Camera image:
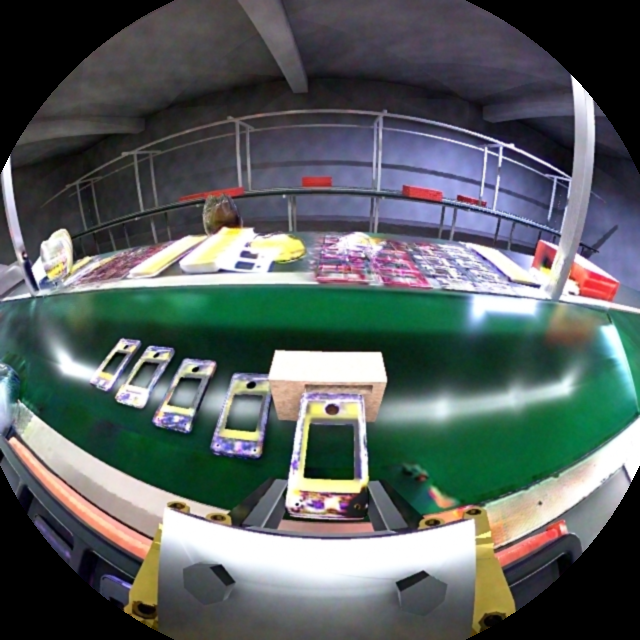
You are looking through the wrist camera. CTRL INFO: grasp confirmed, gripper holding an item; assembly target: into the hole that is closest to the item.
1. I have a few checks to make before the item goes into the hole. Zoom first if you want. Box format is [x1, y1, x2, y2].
[260, 340, 480, 560]
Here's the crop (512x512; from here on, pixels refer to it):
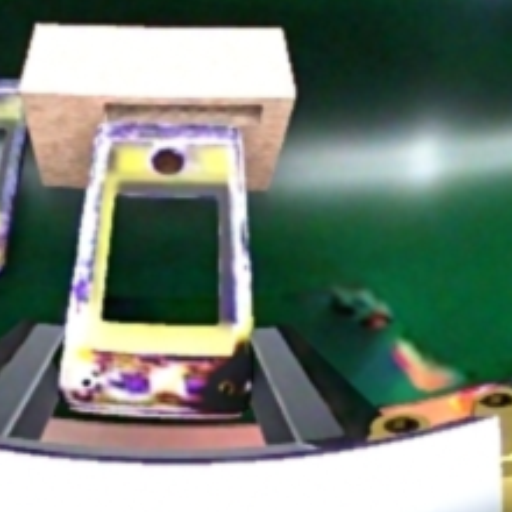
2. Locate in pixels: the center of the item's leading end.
[169, 127]
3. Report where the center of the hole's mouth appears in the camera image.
[182, 115]
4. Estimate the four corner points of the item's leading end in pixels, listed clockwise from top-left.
[101, 119], [237, 123], [235, 133], [102, 130]
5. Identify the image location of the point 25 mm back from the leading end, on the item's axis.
[166, 183]
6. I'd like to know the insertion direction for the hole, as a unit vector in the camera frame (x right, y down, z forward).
[0.04, -0.57, 0.82]
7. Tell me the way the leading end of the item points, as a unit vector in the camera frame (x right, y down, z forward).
[0.07, -0.56, 0.83]
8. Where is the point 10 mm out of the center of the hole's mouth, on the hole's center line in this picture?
[183, 136]
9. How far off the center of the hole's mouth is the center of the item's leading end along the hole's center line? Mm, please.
2 mm
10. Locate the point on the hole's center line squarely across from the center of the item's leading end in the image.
[182, 118]
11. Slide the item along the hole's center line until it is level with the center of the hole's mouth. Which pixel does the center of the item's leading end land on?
[169, 123]
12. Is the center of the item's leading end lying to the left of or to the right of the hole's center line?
left
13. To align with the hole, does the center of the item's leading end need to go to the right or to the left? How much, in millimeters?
5 mm right
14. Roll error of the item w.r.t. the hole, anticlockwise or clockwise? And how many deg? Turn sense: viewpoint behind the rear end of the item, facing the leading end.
1° anticlockwise
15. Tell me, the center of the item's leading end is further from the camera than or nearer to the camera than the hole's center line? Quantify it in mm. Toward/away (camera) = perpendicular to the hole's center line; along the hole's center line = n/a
5 mm further
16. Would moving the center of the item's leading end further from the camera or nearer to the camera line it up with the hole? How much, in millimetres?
5 mm nearer
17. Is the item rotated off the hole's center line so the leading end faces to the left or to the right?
right
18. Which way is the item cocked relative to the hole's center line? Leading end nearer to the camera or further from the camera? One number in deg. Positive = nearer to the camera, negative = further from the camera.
-1
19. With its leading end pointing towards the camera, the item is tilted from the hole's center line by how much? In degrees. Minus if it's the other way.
-1
